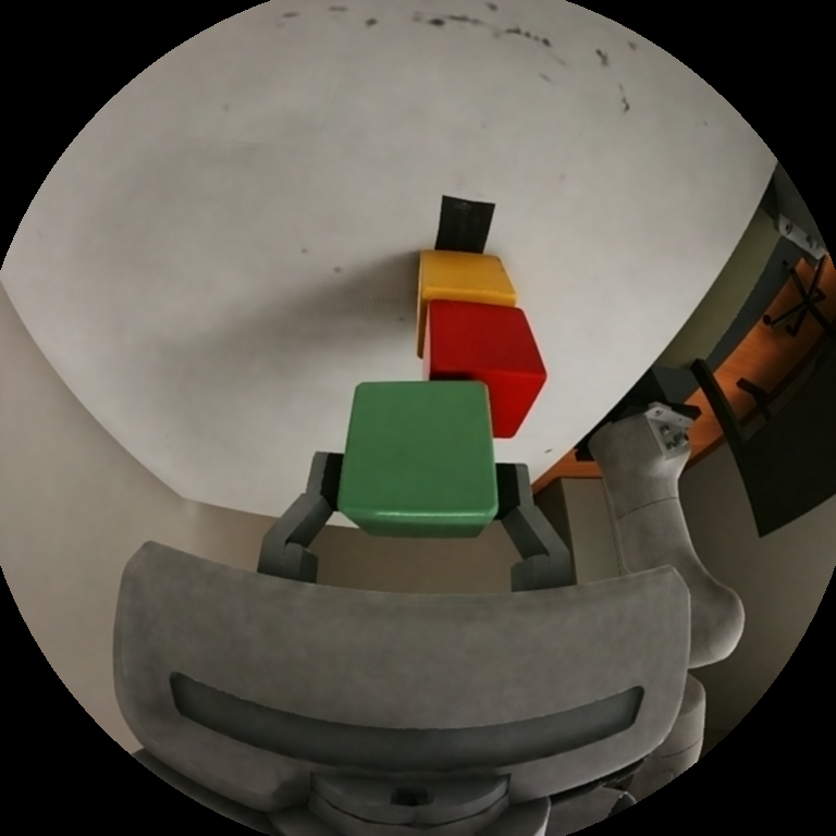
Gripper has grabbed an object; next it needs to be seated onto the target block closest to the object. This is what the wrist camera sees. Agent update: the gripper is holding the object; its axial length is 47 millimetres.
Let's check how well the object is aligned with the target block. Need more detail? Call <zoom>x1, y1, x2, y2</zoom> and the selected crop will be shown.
<zoom>260, 250, 690, 680</zoom>
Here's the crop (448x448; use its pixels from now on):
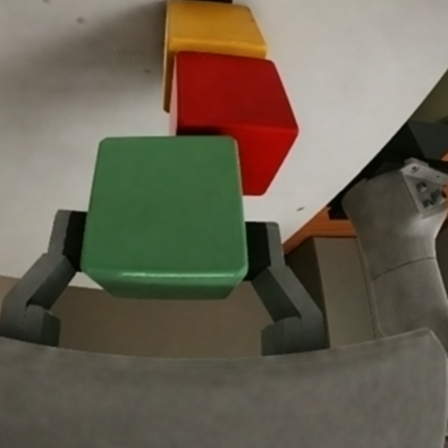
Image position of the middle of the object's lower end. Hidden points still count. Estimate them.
[169, 170]
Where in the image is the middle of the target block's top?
[228, 166]
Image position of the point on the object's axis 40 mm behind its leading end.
[167, 269]
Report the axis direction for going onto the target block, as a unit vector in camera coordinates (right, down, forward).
[0.01, -0.82, 0.57]
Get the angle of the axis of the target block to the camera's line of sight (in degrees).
54 degrees
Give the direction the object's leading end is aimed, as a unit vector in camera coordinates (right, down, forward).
[0.03, -0.86, 0.51]
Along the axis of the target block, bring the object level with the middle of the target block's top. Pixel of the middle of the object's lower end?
[170, 165]
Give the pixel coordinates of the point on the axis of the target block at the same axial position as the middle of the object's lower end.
[229, 171]
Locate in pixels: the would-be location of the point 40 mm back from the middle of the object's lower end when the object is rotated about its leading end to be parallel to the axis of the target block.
[169, 267]
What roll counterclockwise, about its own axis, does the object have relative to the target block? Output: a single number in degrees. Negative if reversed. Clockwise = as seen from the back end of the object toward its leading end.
6
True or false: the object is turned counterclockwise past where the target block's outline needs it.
True
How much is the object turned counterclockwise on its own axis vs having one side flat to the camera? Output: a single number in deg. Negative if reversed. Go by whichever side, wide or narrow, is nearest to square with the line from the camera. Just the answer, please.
3
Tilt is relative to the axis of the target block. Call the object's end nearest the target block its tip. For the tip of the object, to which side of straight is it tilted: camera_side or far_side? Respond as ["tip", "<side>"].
["tip", "camera_side"]
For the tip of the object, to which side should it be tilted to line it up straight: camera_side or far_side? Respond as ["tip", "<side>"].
["tip", "far_side"]
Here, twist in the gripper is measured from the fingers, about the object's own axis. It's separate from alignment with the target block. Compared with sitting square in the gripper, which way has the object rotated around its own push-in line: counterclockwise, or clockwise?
It has rotated counterclockwise, by 7 degrees.
